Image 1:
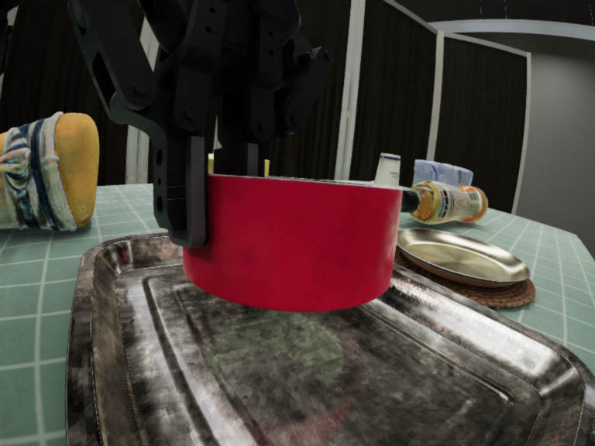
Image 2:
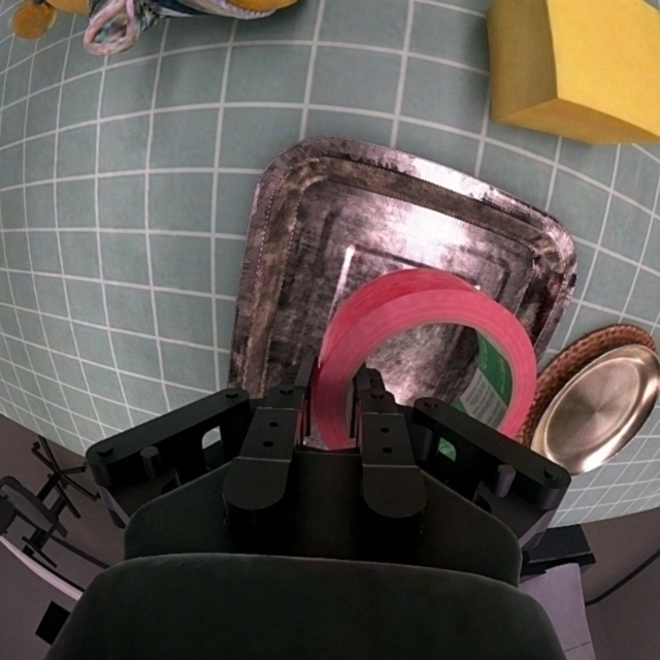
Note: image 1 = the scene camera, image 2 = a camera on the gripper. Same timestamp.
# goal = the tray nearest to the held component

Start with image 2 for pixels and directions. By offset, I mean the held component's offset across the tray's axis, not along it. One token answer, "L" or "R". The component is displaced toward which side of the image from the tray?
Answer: R

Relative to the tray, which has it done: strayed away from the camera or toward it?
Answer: toward

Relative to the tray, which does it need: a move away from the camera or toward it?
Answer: away

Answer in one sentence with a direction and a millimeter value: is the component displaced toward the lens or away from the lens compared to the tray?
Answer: It is displaced 20 mm toward the lens.

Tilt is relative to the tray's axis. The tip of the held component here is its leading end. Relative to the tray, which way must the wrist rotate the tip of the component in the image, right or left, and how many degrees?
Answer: Right, 4 degrees

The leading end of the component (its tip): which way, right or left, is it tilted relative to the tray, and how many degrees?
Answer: Left, 4°

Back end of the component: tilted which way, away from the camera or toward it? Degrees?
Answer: Toward the camera, 4°
